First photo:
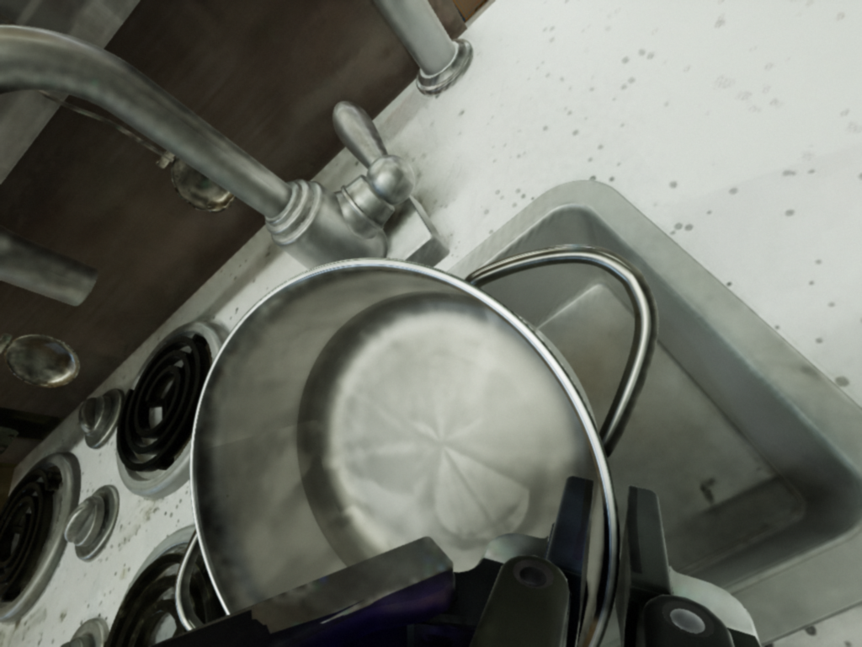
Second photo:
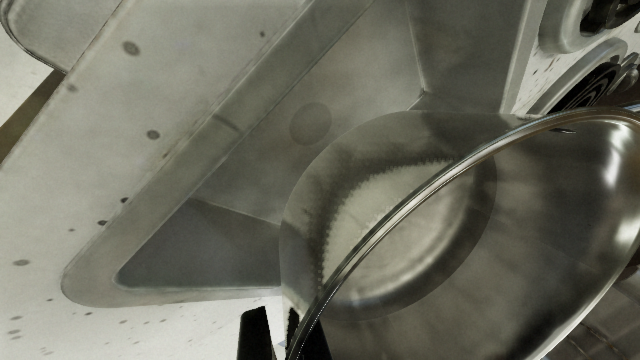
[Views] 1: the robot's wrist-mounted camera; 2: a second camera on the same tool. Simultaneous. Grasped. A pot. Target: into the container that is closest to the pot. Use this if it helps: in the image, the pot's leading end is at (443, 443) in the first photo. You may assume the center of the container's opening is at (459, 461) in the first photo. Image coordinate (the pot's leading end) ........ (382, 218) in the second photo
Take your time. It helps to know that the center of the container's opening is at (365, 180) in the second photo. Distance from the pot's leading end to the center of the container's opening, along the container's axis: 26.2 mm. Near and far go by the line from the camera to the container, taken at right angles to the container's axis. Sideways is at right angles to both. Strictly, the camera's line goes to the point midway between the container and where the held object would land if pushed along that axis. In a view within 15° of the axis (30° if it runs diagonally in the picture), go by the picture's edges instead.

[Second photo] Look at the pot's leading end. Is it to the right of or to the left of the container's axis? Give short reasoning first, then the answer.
Leading end at (382, 218), container at (365, 180)
Gap along the axis ≈ 26.2 mm
Pushed straight in, it lands at (355, 188)
Its miss has a component of 12.3 px to the left
Scale that way ≈ 1.59 px/mm
Offset = 12.3 / 1.59 = 7.7 mm
=> left

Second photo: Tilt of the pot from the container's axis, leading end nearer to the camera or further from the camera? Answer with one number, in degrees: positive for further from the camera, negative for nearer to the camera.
24
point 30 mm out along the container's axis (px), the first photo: (422, 452)
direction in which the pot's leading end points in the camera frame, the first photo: [0.40, 0.00, 0.92]
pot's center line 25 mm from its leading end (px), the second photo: (412, 248)
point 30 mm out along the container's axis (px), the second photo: (398, 214)
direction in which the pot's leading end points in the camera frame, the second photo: [-0.28, -0.39, 0.88]
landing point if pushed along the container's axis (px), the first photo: (473, 452)
